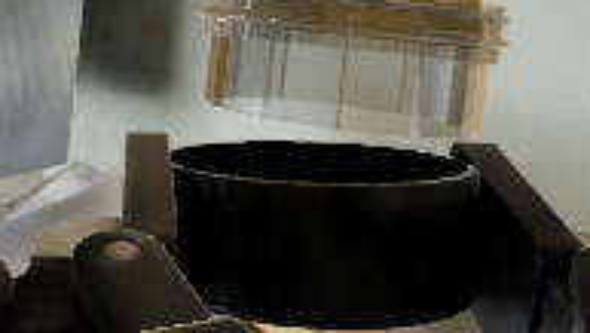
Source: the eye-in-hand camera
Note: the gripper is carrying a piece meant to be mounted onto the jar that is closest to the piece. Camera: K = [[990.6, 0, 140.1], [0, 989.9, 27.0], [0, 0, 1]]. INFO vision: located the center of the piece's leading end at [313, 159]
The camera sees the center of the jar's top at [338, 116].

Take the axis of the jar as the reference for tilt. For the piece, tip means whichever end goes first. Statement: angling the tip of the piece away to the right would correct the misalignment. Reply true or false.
true
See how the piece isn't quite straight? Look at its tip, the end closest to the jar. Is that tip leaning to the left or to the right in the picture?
Left
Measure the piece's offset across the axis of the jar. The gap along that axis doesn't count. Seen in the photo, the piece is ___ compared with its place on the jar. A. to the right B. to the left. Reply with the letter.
B
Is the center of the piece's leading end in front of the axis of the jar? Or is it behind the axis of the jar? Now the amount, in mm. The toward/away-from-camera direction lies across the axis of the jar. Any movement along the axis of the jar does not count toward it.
Unclear from this view: somewhere between 11.0 mm in front and 13.0 mm behind. I'd look again from closer, or from another side.
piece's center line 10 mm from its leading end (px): [312, 222]
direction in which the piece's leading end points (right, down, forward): [0.01, -1.00, -0.01]
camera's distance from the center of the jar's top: 16.4 cm
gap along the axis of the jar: 7.0 mm
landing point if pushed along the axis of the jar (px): [318, 115]
